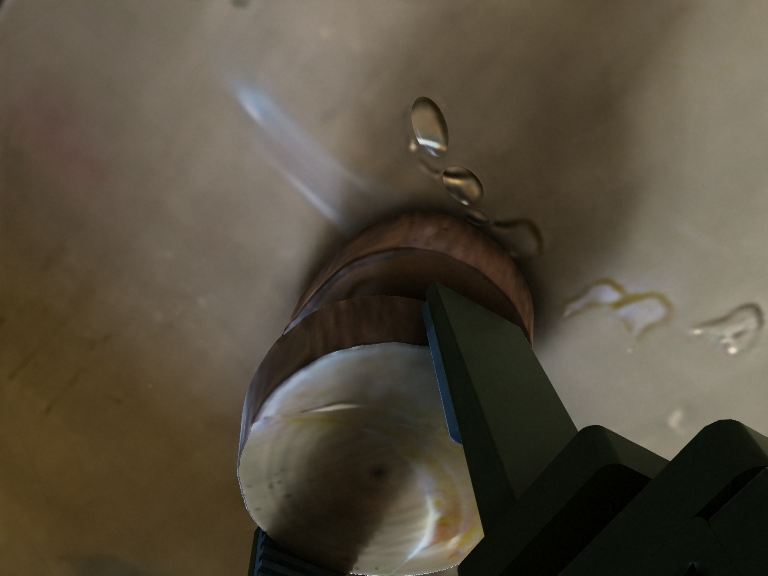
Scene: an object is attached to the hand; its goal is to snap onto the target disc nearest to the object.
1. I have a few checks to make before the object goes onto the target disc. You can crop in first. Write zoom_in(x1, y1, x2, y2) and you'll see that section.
zoom_in(190, 106, 660, 576)
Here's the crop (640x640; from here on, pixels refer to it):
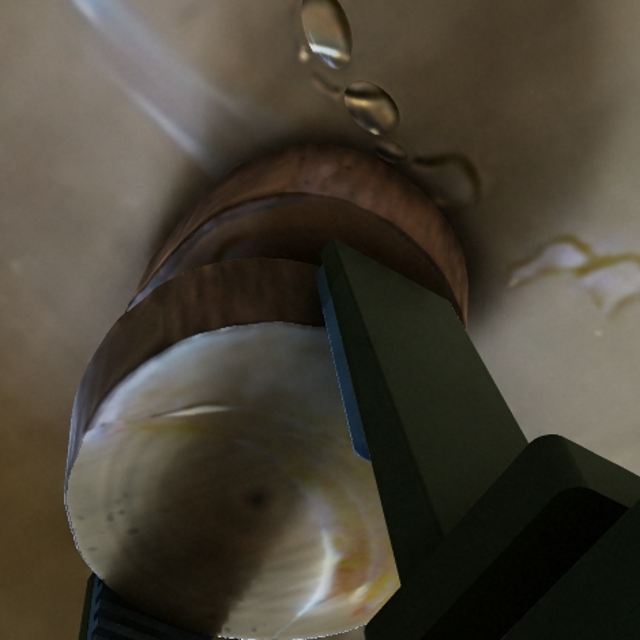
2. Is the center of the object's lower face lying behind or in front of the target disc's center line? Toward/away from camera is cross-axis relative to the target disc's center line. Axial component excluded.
behind
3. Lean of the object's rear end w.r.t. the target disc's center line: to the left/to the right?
right
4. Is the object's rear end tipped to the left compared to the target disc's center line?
no
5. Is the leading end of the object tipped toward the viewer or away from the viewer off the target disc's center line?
away
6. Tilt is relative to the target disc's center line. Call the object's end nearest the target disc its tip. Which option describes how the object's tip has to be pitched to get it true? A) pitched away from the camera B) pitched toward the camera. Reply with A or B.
B
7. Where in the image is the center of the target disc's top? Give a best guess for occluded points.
(278, 344)
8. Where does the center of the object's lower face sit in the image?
(267, 426)
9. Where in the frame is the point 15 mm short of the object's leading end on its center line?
(271, 484)
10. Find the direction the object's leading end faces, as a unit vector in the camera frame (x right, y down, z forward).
[-0.04, -0.50, 0.86]
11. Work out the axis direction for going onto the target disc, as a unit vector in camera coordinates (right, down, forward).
[0.23, -0.51, 0.83]
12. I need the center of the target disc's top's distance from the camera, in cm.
18.3 cm
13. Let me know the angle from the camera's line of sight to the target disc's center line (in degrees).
39.2°
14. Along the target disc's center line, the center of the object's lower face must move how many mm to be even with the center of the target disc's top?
10.8 mm
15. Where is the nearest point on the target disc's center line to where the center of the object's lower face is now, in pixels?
(265, 380)
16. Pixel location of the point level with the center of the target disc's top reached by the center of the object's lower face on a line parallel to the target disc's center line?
(280, 389)
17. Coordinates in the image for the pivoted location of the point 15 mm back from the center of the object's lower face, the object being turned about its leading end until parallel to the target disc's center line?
(247, 484)
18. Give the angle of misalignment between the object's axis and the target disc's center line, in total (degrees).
15.5°
